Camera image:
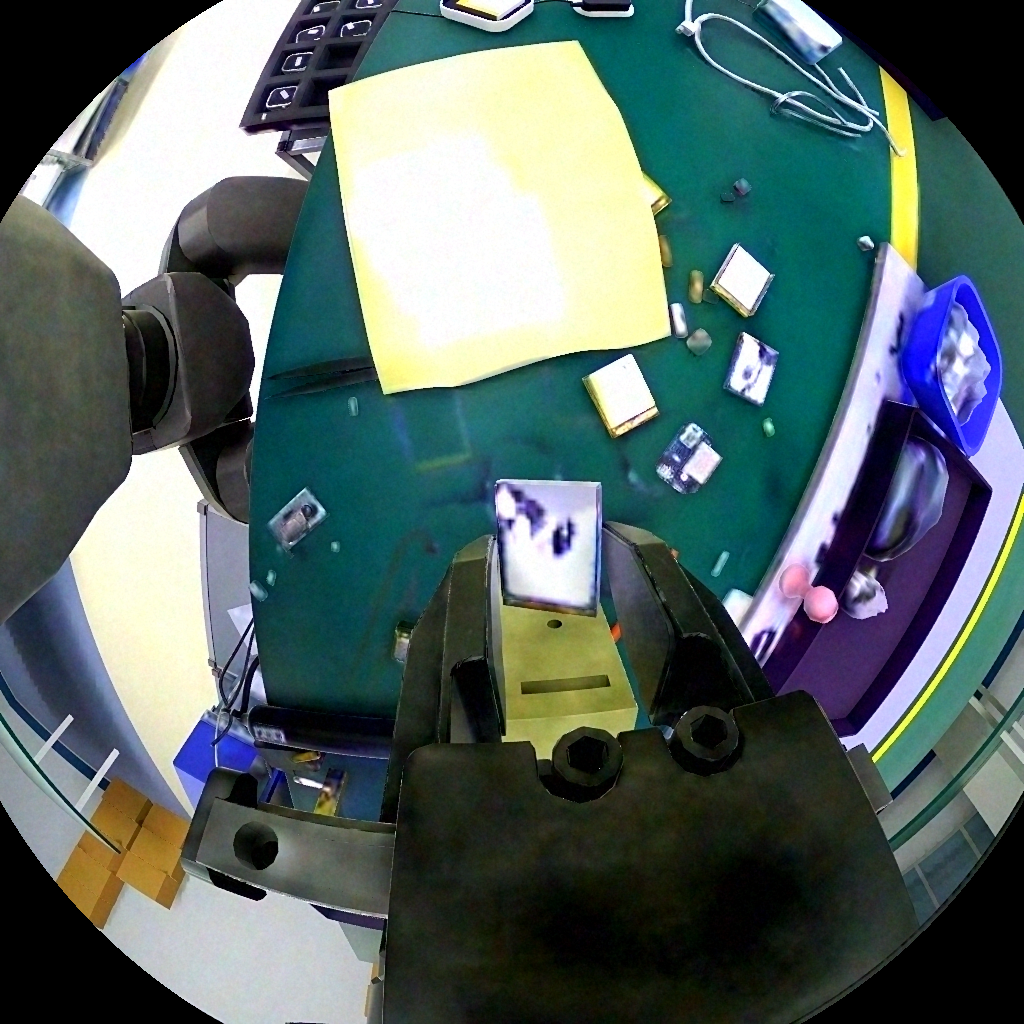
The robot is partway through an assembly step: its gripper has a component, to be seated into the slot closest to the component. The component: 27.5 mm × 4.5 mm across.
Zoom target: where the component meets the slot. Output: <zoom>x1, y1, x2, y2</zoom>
<zoom>380, 420, 750, 790</zoom>
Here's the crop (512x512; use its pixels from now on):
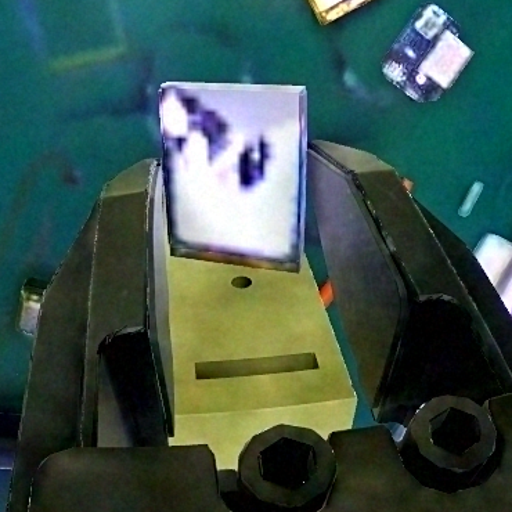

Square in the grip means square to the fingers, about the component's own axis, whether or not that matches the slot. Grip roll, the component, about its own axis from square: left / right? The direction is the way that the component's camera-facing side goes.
Left

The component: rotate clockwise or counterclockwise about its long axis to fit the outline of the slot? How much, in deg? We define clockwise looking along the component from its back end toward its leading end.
Counterclockwise, 23°

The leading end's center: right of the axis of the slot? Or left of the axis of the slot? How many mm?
Left, 4.9 mm

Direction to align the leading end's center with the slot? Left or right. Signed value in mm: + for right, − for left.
4.9

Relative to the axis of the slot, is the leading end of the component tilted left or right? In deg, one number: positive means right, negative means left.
0

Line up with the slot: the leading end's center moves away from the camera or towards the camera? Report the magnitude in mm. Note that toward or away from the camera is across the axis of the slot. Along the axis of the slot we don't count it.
Away, 0.6 mm

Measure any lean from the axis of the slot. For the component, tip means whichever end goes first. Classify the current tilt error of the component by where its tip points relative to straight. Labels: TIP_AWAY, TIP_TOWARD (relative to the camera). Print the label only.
TIP_TOWARD

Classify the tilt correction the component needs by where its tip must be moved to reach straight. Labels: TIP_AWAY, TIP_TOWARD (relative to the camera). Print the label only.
TIP_AWAY

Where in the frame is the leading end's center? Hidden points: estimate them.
(234, 261)

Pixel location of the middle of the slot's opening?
(256, 366)

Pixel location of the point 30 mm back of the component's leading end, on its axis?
(232, 117)

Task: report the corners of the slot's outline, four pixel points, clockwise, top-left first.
(194, 362), (314, 351), (319, 368), (195, 379)

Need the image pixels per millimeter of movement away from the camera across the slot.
2.9

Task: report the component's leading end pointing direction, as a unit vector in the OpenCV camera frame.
[0.05, 0.97, 0.25]

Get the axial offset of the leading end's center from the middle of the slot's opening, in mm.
31.2 mm

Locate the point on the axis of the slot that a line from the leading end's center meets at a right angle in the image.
(259, 259)

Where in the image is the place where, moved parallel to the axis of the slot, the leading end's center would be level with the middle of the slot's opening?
(235, 368)

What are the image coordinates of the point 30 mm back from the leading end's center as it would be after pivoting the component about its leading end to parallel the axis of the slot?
(231, 123)
